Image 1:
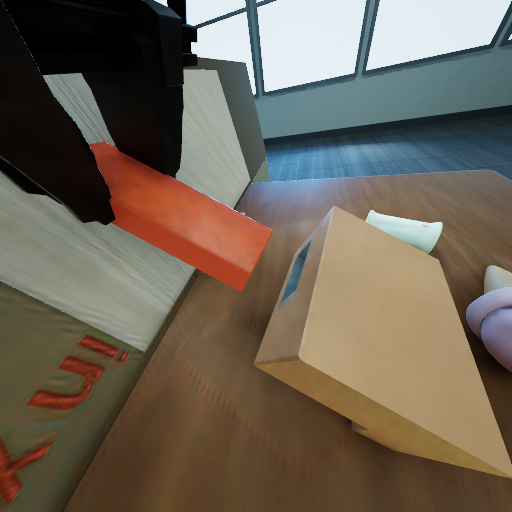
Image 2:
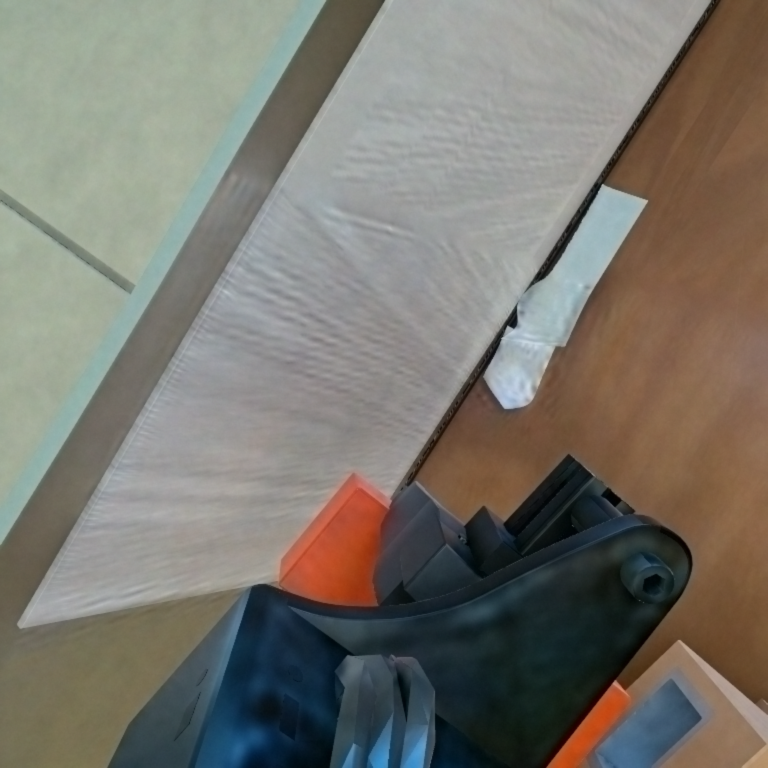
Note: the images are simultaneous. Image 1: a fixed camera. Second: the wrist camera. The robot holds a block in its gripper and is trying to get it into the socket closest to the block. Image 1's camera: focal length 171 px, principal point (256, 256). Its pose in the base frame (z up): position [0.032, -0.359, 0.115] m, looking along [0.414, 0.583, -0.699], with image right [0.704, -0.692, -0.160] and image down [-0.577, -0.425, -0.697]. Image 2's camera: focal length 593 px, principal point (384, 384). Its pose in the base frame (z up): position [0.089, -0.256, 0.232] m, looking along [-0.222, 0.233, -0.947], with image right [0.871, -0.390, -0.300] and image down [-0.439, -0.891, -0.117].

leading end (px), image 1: (258, 259)
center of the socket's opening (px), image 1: (296, 269)
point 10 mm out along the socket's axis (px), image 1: (277, 259)
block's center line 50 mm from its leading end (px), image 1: (154, 204)
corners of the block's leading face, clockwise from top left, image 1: (274, 230), (251, 274), (241, 292), (263, 249)
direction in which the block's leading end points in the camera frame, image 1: [0.88, 0.47, -0.01]
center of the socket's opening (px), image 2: (645, 735)
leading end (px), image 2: (583, 726)
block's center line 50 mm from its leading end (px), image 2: (437, 615)
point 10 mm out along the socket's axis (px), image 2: (619, 714)
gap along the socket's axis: 17.5 mm
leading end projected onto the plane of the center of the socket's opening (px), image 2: (630, 763)
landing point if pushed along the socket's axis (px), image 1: (295, 279)
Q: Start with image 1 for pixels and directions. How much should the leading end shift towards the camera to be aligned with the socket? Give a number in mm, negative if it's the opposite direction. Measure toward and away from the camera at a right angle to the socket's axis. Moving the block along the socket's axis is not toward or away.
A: -6.9
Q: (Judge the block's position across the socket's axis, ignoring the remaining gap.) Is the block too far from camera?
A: No
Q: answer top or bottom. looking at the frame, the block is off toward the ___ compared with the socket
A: bottom
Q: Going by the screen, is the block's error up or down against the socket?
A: The error is down on the screen.
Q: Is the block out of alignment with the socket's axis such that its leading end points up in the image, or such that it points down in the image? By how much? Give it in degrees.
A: 0°
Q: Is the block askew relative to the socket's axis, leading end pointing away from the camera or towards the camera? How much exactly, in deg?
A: away, 1°
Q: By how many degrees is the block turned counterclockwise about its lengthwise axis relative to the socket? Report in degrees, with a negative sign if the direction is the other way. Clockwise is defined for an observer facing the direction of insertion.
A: +7
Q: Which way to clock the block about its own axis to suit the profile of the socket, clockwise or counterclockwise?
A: clockwise
